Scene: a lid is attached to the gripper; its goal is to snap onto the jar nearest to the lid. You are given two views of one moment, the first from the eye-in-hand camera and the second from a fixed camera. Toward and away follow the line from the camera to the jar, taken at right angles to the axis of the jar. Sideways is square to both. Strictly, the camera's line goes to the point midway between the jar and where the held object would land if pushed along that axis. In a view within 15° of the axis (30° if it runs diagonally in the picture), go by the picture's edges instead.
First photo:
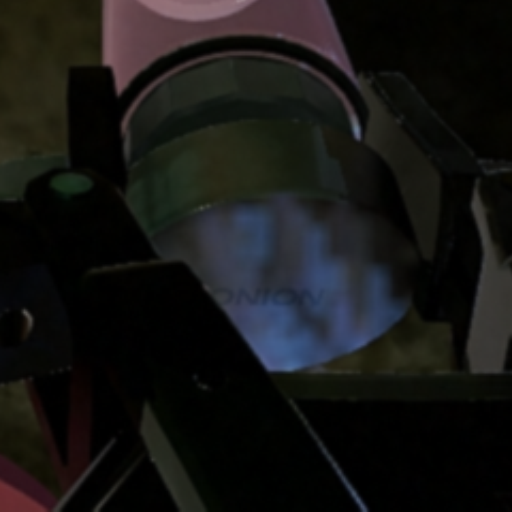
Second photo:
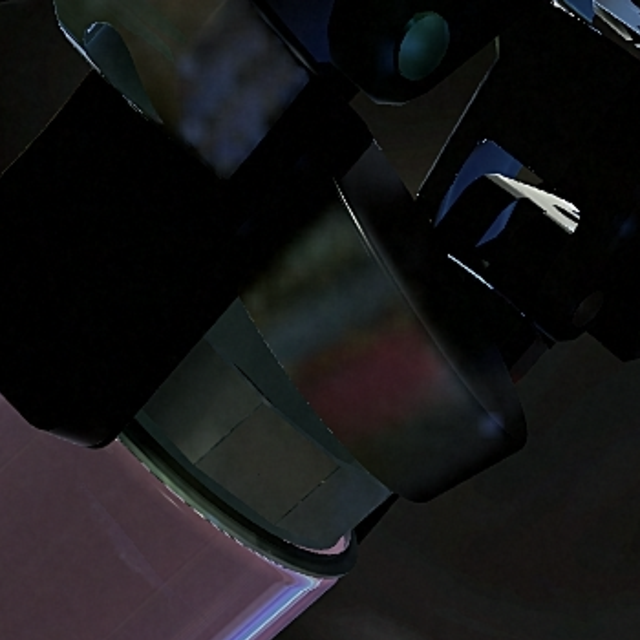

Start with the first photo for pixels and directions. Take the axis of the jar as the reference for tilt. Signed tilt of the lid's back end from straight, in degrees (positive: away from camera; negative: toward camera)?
+12°
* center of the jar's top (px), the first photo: (245, 193)
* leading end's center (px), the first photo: (249, 218)
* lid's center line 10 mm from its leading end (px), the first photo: (261, 277)
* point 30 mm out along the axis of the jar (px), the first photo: (274, 351)
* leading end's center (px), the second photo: (321, 322)
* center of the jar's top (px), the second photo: (282, 355)
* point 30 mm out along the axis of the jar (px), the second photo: (495, 161)
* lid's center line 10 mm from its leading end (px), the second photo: (402, 274)
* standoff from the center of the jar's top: 5.5 mm
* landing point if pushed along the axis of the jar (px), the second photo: (283, 356)
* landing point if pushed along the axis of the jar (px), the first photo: (245, 194)
